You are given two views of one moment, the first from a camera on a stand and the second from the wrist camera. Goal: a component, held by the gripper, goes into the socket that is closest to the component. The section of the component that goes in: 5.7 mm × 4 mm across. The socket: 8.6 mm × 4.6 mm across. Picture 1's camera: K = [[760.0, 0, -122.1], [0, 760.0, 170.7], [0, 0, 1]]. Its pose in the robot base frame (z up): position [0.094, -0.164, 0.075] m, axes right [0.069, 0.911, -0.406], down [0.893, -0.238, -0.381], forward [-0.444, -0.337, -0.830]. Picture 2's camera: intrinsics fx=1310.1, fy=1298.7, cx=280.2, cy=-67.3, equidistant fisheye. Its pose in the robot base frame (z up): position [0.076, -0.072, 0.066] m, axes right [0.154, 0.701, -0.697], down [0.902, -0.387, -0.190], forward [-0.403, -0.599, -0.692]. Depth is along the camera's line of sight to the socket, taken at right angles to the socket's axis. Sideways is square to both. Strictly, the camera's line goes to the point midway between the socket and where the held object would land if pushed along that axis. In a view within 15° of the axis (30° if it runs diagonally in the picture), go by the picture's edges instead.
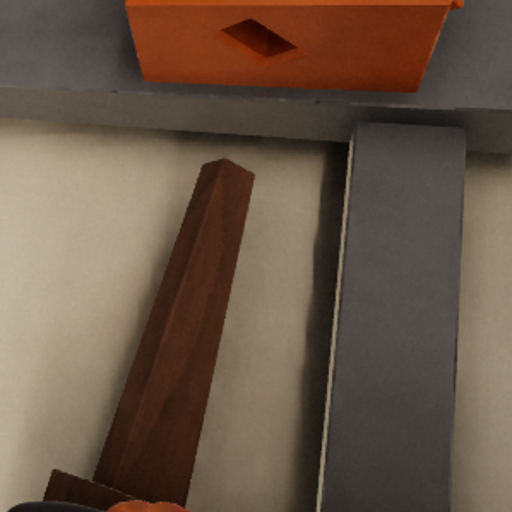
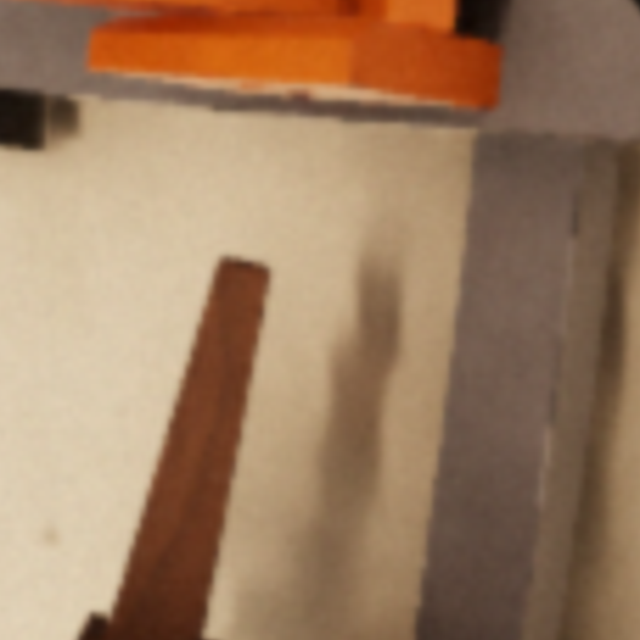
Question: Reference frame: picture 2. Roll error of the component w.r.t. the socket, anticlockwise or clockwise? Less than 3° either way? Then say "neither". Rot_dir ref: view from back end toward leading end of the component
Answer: Anticlockwise
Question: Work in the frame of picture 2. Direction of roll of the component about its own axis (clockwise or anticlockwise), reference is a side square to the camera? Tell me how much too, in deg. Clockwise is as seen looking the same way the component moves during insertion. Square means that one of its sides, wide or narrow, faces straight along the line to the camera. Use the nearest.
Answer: Unclear from this view: probably between 5.0° clockwise and 37.0° anticlockwise. I'd look again from closer, or from another side.
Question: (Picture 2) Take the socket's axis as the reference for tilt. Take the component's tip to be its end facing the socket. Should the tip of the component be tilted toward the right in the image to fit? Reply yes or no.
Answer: no
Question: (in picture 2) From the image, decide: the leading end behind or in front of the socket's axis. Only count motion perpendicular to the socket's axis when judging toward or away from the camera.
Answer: Behind
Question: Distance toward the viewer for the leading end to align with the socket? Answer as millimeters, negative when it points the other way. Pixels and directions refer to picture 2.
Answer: 2.2
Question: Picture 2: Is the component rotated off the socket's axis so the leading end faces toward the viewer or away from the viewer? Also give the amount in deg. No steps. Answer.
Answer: Toward, 1.4°
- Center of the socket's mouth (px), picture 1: (257, 43)
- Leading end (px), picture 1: (229, 168)
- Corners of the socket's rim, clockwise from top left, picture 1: (216, 34), (250, 21), (299, 51), (264, 62)
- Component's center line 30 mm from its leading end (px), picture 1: (161, 409)
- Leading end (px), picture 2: (245, 262)
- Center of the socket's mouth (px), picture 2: (261, 86)
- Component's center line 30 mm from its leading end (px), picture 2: (173, 559)
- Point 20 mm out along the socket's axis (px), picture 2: (241, 304)
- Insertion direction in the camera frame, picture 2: [0.09, -0.98, 0.16]
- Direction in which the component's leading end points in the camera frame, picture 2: [0.23, -0.96, 0.13]
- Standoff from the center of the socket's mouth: 16.3 mm
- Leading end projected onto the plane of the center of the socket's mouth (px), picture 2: (261, 87)
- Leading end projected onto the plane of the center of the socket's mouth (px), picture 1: (244, 49)
